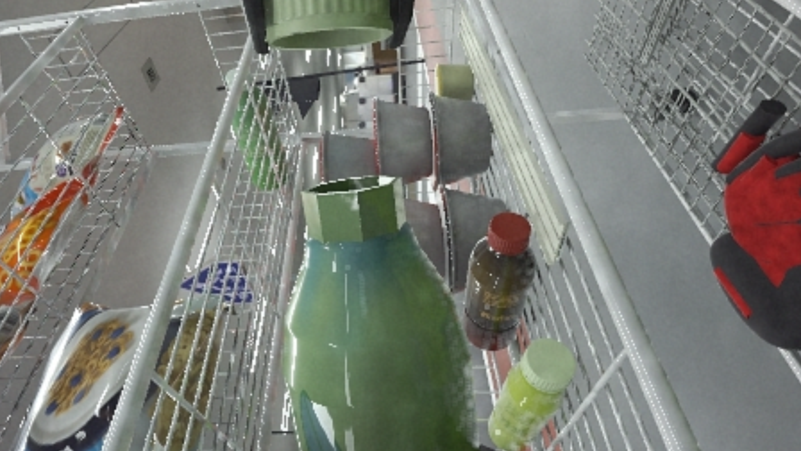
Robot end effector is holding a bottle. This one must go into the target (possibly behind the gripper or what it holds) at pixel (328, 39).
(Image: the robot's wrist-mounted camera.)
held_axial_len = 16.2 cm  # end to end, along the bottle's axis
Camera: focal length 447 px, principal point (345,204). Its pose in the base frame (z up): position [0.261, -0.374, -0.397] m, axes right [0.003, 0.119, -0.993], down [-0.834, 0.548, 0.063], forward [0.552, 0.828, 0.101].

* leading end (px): (351,183)
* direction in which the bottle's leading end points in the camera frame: [-0.14, -0.97, -0.18]
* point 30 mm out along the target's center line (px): (339,159)
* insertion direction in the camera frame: [-0.09, -0.98, -0.20]
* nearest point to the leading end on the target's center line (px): (342,184)
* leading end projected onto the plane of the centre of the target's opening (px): (338,38)
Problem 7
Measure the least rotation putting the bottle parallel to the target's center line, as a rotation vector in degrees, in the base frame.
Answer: [2, 2, -1]
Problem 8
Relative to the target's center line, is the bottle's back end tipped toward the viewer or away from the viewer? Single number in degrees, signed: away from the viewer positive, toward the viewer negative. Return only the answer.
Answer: -1
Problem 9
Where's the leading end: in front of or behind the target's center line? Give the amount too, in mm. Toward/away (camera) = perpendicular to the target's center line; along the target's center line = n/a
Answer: Can't tell exactly from this view: probably between 9.0 mm in front and 3.0 mm behind. A closer look or another angle would help.
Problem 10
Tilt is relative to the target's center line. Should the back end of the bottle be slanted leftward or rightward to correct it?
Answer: It should be slanted leftward.
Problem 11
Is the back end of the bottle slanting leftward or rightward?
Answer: It slants rightward.
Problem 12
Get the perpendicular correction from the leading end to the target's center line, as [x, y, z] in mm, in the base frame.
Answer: [-0.4, -0.4, 2.4]
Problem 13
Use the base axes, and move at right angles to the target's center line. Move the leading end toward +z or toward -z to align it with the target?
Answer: +z
